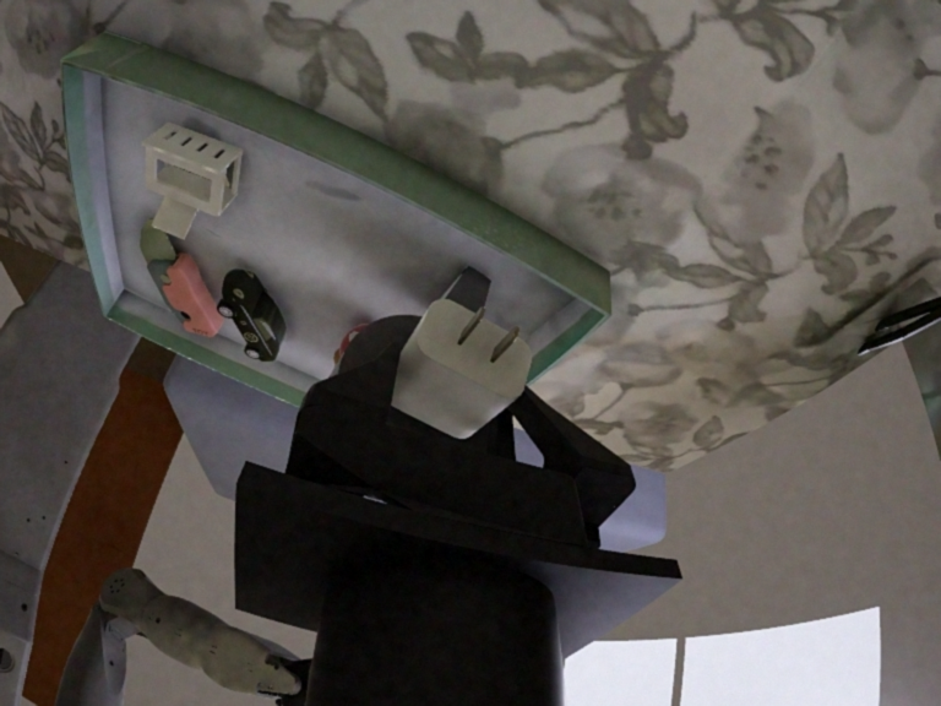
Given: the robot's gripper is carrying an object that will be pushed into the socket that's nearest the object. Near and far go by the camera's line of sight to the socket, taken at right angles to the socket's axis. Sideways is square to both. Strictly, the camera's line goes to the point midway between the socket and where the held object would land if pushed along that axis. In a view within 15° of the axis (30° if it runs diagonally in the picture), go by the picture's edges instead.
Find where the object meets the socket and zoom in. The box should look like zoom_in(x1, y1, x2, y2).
zoom_in(330, 270, 590, 530)
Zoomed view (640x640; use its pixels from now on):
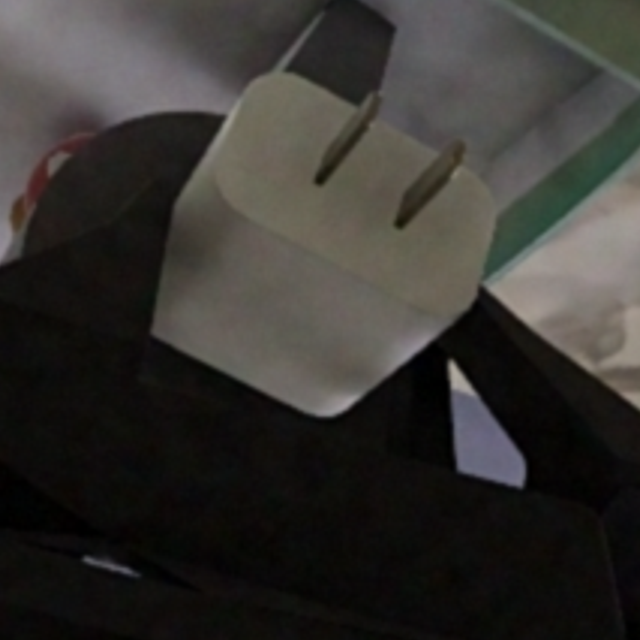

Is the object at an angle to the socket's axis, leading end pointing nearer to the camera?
no

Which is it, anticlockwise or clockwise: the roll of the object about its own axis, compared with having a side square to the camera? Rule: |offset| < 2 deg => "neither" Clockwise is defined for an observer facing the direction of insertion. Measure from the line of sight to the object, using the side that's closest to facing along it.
anticlockwise

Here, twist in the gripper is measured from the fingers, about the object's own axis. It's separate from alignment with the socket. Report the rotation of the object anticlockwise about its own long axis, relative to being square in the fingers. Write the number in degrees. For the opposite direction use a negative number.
-9

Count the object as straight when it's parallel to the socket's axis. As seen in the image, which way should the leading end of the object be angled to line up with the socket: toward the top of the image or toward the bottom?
top

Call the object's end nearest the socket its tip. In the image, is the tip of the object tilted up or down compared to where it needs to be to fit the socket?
down

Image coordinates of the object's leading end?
(256, 312)

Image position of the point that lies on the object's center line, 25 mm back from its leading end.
(314, 245)

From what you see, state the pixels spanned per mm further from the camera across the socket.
4.8

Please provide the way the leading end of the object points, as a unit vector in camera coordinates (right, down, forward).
[-0.41, 0.47, 0.78]

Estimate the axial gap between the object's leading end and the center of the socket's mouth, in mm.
5.9

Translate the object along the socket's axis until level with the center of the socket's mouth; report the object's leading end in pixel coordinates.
(241, 324)

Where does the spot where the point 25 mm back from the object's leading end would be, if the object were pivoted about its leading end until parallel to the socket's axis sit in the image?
(328, 250)
